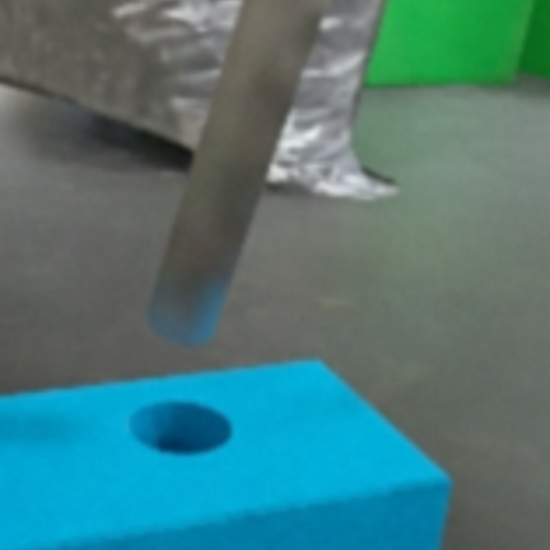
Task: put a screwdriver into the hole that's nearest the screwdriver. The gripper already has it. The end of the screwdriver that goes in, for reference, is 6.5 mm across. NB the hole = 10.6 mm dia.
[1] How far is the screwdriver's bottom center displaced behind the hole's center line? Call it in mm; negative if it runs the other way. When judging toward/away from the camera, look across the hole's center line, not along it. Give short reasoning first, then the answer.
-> Bottom at [177, 329], hole at [180, 426]
Gap along the axis ≈ 11.7 mm
Pushed straight in, it lands at [171, 437]
Its miss has a component of 11.8 px toward the viewer
Scale that way ≈ 5.11 px/mm
Offset = 11.8 / 5.11 = 2.3 mm
Answer: -2.3
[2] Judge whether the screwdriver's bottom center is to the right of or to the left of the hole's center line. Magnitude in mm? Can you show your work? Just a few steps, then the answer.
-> Bottom at [177, 329], hole at [180, 426]
Gap along the axis ≈ 11.7 mm
Pushed straight in, it lands at [171, 437]
Its miss has a component of 8.1 px to the left
Scale that way ≈ 9.95 px/mm
Offset = 8.1 / 9.95 = 0.8 mm
Answer: Left, 0.8 mm
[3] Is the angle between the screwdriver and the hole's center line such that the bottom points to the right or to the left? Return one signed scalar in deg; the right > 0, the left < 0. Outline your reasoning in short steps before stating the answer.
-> Bottom at [177, 329]
20 mm back along its center line: [242, 130]
If it were straight, that would be at [188, 117]
The difference has a component of 54.4 px to the right
At about 11.73 px/mm, that's 54.4 / 11.73 = 4.6 mm
Its tail end leans asin(4.6 / 20) = 13° that way, so its bottom points to the left
Answer: -13
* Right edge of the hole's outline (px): [233, 429]
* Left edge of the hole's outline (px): [127, 423]
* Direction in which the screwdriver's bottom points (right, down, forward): [-0.26, 0.86, 0.43]
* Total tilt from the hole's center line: 14°
